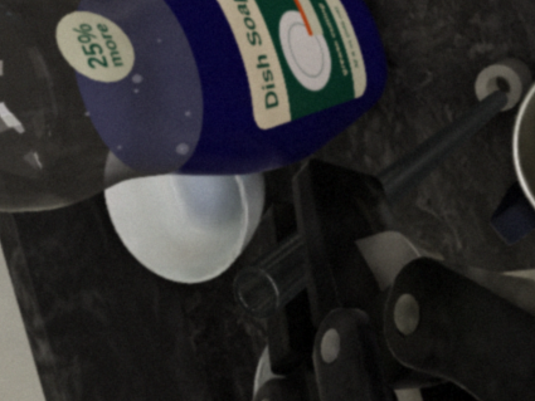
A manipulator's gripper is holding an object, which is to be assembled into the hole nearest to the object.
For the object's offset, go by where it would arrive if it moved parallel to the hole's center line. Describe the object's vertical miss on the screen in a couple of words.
Too far down
